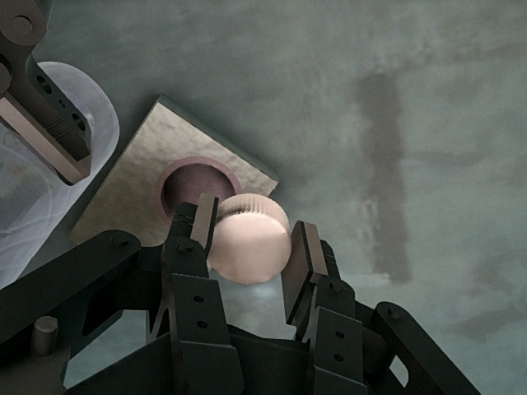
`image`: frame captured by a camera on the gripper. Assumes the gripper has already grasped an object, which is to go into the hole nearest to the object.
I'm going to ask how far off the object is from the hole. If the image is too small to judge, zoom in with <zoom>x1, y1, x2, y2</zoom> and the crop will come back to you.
<zoom>100, 30, 390, 320</zoom>
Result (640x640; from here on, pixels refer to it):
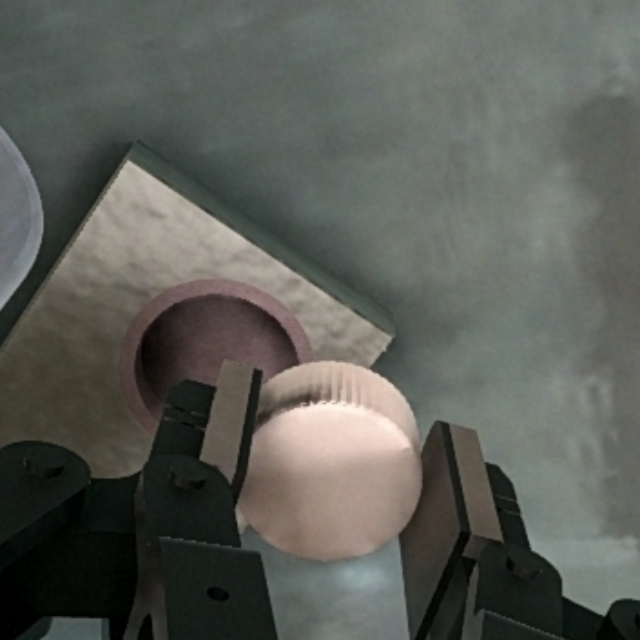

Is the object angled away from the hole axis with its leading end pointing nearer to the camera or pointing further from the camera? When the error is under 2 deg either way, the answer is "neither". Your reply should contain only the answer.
Nearer

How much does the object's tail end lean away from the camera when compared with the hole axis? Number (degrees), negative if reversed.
+5

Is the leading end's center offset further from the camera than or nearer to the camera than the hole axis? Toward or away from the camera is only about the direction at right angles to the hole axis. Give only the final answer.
Nearer

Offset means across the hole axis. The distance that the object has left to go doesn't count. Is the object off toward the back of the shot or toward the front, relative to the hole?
Toward the front
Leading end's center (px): (328, 437)
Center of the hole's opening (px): (217, 372)
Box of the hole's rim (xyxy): [134, 294, 298, 446]
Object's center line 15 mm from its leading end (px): (327, 483)
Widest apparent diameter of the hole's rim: 166 px
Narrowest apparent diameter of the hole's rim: 151 px
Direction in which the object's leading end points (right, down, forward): [-0.01, -0.46, 0.89]
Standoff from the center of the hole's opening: 52.7 mm
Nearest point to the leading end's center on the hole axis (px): (192, 482)
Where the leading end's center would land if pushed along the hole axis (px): (328, 334)
